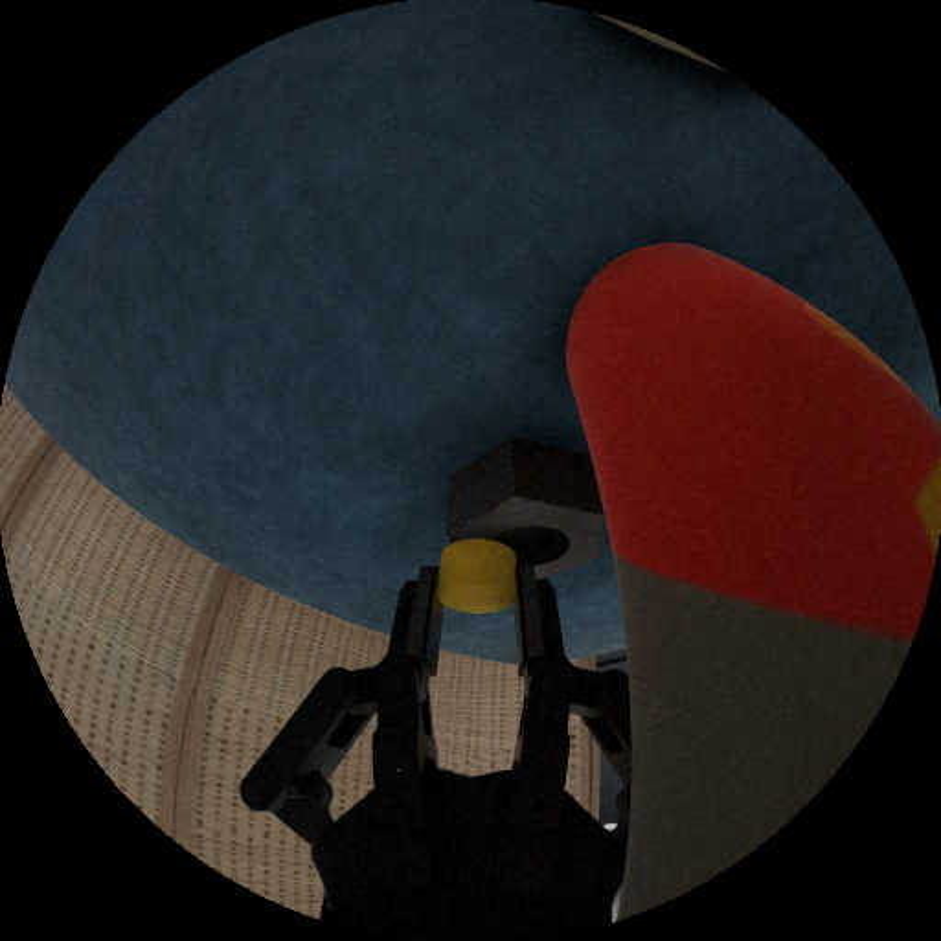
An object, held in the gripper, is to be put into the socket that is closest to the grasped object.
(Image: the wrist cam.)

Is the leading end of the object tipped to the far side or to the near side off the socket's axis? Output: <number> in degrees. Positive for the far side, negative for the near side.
+1.3
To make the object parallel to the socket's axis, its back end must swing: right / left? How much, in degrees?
left, 0.3 degrees
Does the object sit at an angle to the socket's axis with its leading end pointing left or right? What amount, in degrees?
left, 0.3 degrees
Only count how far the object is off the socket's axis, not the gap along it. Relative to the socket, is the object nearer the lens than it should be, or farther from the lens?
Farther
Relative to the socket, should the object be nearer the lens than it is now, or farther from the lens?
Nearer
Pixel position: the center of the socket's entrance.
(529,548)
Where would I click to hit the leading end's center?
(478,557)
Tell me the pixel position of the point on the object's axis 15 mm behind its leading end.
(477,592)
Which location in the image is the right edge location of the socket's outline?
(569,546)
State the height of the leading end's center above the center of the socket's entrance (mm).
1.0 mm
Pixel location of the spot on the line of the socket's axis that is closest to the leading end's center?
(529,550)
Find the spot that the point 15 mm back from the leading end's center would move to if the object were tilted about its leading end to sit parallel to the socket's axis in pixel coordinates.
(477,593)
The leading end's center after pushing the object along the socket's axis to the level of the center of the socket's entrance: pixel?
(478,555)
